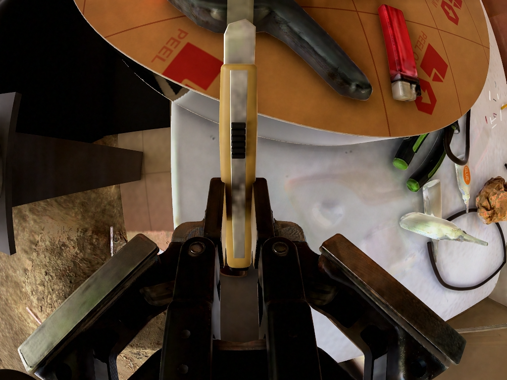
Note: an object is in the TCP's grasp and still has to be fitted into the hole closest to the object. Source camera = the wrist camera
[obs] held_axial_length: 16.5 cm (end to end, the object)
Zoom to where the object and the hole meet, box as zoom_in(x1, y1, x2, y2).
zoom_in(180, 180, 280, 280)
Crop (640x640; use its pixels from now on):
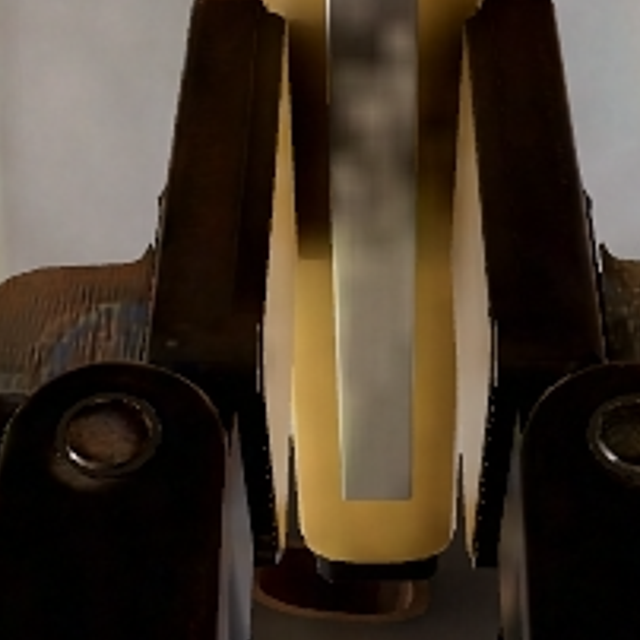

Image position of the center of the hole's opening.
[335, 580]

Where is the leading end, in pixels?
[378, 561]

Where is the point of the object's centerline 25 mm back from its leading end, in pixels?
[376, 392]

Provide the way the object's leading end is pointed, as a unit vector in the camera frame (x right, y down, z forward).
[-0.03, 0.82, 0.58]

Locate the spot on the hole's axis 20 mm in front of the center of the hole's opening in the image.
[364, 423]

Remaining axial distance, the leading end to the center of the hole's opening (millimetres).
3.8 mm

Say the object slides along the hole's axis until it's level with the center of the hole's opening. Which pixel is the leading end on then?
[372, 588]

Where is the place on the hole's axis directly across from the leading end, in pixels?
[340, 552]

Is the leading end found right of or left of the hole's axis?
right

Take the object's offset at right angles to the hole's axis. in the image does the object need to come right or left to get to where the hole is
left

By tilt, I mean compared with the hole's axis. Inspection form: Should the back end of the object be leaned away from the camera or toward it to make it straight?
The back end should be leaned 14° away from the camera.

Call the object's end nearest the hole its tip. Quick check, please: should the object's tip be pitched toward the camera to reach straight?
Yes
